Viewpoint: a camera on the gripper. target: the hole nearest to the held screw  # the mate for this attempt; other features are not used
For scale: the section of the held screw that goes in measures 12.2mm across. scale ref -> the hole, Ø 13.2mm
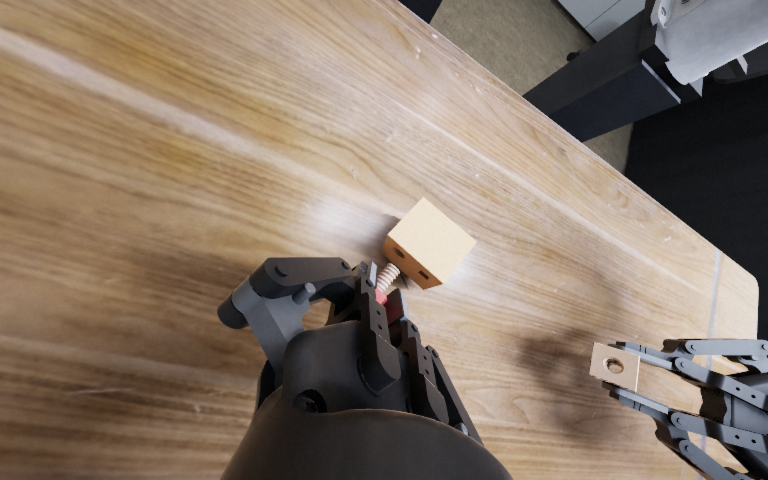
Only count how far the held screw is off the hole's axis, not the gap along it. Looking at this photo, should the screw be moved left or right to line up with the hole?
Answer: It should be moved left.
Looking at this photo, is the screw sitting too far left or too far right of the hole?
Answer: It's sitting too far right.
